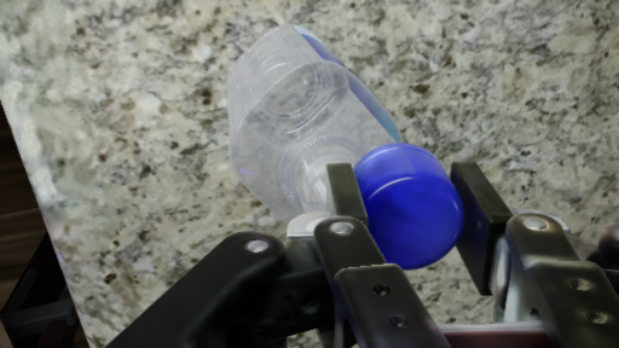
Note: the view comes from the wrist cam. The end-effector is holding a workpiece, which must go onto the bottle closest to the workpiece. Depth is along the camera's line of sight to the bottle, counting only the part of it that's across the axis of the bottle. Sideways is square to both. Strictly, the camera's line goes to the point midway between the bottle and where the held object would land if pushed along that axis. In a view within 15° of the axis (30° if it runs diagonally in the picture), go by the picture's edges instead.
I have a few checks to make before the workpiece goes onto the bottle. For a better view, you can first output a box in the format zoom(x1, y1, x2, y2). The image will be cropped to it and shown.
zoom(260, 30, 520, 290)
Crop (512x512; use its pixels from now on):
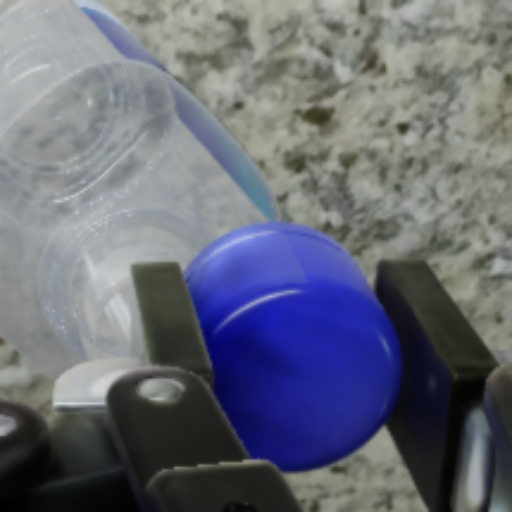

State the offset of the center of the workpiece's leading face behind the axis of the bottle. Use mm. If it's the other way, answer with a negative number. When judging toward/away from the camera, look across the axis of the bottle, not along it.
-1

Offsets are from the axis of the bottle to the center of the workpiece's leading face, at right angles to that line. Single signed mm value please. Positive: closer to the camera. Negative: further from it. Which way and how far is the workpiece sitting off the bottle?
1

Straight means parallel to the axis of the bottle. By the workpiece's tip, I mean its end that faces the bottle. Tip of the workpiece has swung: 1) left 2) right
2

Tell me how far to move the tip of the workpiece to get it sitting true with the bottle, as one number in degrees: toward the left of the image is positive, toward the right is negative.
6°

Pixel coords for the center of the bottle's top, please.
[160, 336]

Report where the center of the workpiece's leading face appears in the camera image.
[268, 315]

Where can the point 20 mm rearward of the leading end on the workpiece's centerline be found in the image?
[293, 376]

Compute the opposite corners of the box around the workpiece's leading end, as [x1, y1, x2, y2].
[168, 221, 368, 404]

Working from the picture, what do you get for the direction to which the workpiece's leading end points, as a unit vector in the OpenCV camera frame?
[-0.04, -0.39, 0.92]

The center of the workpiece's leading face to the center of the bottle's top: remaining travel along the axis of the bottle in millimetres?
14 mm

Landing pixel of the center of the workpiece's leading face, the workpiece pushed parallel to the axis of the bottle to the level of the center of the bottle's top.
[244, 282]

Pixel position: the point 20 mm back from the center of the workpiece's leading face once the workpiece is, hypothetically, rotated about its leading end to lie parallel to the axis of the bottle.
[308, 371]
